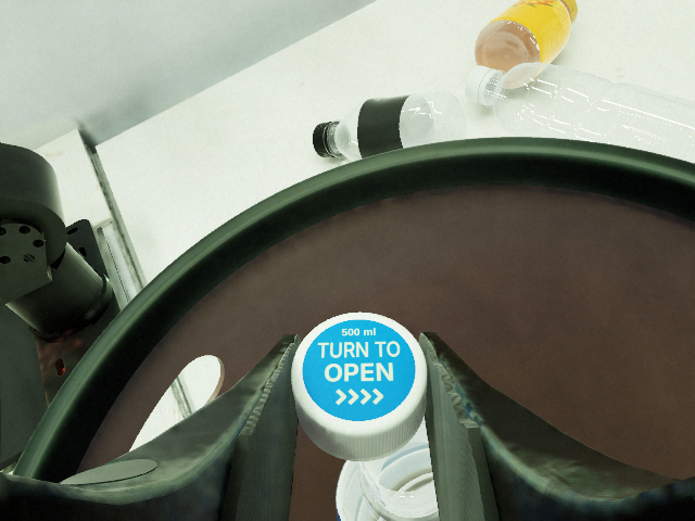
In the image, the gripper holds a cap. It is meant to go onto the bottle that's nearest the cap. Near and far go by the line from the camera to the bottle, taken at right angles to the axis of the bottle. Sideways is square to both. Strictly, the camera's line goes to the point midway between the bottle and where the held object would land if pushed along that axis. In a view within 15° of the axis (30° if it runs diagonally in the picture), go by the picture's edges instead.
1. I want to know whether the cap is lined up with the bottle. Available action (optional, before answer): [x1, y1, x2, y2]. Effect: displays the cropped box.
[260, 271, 510, 521]
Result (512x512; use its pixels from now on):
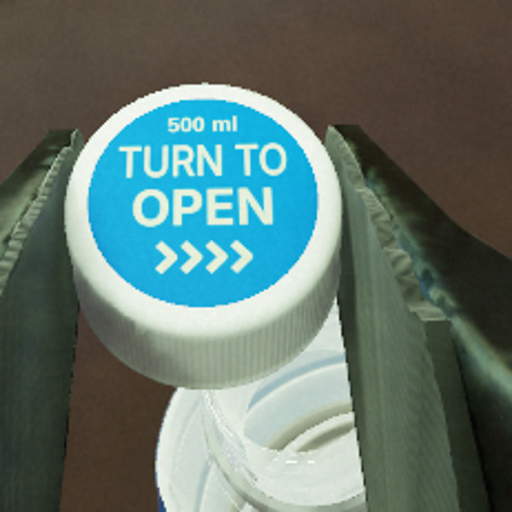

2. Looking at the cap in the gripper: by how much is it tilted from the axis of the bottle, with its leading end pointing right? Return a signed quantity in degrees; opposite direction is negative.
-10

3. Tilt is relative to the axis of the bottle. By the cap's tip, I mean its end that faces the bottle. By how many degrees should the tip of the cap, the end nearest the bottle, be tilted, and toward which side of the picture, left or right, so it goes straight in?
10° to the right

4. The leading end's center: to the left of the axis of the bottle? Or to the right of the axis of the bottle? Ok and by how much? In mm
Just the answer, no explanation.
Left, 4.2 mm

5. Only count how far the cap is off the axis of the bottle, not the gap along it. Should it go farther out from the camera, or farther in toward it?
Farther in toward the camera, 7.5 mm.

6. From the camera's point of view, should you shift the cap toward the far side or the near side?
The near side

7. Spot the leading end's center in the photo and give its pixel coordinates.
(206, 257)

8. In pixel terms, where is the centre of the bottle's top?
(294, 362)

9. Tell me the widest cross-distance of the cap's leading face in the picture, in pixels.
266 px

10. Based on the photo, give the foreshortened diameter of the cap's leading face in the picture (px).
248 px

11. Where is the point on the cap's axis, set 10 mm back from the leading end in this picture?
(203, 218)

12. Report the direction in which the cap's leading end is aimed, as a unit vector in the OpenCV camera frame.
[0.05, 0.62, 0.78]

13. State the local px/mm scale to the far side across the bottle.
7.8

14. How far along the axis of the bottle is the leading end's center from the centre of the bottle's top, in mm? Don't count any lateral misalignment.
21.1 mm

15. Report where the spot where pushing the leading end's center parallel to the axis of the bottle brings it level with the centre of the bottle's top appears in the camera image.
(241, 326)

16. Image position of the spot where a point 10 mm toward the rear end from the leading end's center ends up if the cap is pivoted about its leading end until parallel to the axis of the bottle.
(187, 219)

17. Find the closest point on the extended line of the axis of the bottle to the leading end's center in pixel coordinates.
(264, 295)
